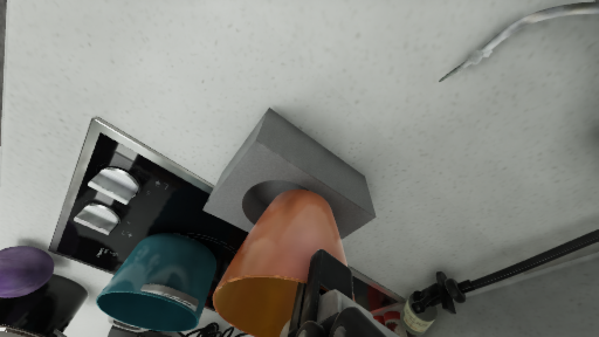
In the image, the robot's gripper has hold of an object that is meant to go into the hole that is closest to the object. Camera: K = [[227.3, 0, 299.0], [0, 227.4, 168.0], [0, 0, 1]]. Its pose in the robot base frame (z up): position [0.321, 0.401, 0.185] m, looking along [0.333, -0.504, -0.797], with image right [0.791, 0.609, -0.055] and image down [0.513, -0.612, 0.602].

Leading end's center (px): [301, 211]
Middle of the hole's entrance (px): [280, 209]
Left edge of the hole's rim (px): [242, 205]
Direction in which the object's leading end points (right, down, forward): [0.13, -0.57, 0.81]
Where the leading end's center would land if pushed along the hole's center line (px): [301, 209]
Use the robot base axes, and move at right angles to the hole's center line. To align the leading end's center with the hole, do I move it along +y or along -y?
-y
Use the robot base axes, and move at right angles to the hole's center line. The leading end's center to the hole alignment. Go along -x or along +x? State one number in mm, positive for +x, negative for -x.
-13
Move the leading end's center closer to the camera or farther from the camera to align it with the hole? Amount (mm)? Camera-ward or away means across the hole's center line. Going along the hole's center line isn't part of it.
3 mm farther
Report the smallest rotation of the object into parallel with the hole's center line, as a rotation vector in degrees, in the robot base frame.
[-1, 5, 0]
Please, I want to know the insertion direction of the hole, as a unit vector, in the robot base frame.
[0.00, 0.00, -1.00]
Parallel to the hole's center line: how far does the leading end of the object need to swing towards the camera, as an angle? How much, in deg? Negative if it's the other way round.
2
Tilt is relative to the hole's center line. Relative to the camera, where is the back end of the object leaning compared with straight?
Toward the camera
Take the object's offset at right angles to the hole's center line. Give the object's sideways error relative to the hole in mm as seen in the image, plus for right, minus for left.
+17 mm
